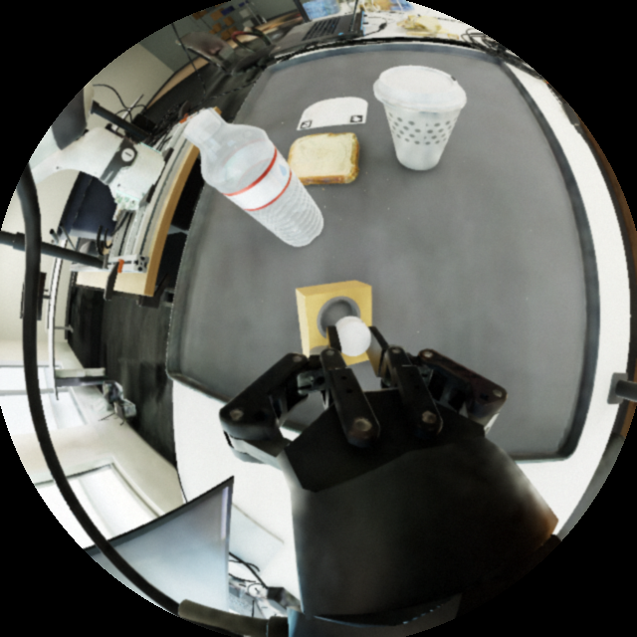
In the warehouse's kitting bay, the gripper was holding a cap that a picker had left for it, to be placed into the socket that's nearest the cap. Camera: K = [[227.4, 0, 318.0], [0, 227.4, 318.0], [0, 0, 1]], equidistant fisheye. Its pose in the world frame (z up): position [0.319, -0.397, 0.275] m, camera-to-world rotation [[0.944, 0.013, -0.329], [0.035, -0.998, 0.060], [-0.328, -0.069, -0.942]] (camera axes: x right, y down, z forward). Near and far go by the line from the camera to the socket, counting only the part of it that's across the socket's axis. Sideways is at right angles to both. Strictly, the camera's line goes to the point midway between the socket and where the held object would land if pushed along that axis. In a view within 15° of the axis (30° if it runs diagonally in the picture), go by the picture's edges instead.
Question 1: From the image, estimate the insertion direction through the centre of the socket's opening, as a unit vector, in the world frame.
[-0.59, 0.35, -0.73]
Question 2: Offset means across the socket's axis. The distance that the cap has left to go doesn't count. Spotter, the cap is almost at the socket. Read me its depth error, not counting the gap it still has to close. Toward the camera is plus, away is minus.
-6.9 mm
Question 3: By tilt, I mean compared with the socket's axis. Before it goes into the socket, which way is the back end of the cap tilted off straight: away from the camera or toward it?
The back end is tilted 16.0° toward the camera.
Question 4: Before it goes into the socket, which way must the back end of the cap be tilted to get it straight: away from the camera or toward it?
The back end must be tilted 16.0° away from the camera.
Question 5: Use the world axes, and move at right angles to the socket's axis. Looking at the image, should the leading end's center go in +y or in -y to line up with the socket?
+y
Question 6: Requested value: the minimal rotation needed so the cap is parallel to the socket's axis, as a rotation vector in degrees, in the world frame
[7, 15, 1]
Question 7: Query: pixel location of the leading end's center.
(350, 333)
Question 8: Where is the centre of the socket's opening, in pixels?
(339, 319)
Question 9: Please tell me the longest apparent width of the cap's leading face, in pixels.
36 px
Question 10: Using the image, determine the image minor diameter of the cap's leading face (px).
33 px
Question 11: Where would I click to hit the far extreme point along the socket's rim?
(352, 330)
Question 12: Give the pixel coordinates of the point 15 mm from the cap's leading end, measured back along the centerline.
(353, 339)
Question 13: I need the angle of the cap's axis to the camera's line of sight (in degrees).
18.7°
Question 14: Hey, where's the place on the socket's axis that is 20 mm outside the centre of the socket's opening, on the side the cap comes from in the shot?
(350, 327)
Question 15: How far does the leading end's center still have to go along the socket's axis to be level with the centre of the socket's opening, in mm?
14.4 mm
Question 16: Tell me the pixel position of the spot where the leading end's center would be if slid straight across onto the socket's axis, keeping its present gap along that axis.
(347, 325)
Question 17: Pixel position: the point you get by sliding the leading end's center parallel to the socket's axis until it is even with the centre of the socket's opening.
(342, 327)
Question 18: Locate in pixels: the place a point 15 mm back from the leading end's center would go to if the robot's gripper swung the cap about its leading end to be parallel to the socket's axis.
(359, 341)
